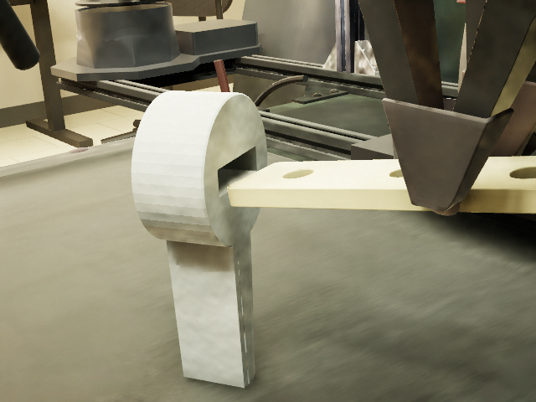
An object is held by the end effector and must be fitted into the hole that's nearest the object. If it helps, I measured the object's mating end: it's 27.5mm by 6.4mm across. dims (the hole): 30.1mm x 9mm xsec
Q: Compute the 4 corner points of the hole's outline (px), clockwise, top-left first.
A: [217, 170], [255, 145], [257, 171], [219, 197]
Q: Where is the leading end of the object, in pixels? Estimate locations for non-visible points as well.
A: [251, 183]
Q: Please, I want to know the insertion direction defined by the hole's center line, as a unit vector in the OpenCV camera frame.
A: [-0.92, -0.08, 0.38]
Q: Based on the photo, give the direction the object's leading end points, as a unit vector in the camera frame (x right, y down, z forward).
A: [-0.79, -0.01, 0.61]
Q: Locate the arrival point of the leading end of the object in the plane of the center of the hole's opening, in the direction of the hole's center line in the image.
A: [238, 182]
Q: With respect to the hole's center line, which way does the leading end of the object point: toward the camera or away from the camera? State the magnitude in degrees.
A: 15.5 degrees away
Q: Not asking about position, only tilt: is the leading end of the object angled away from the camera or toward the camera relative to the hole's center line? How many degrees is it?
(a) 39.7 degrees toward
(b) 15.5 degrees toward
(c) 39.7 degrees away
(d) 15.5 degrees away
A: d
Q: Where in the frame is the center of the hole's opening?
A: [238, 170]
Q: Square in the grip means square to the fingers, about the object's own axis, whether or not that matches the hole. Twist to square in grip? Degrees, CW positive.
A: +2.8°
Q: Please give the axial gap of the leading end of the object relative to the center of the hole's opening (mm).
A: 4.8
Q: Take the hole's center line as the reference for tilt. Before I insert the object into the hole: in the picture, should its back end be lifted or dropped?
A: Dropped
